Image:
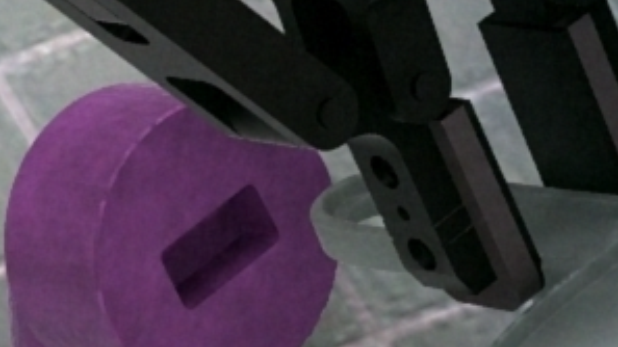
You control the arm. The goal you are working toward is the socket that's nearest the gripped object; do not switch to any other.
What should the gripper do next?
Move the gripped object 10 mm down in the image and 3 mm away from the camera. Then slide it straight in.
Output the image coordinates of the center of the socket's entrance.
(220, 246)
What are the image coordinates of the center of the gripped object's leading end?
(331, 207)
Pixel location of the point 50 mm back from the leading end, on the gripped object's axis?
(512, 238)
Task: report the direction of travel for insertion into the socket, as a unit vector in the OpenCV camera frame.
[-0.57, -0.11, 0.81]
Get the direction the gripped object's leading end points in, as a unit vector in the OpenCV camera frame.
[-0.58, -0.12, 0.81]
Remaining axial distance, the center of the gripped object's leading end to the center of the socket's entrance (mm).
35 mm
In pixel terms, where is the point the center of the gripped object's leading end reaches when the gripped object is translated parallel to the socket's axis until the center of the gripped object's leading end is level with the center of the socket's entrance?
(216, 189)
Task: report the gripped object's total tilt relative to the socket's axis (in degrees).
0°
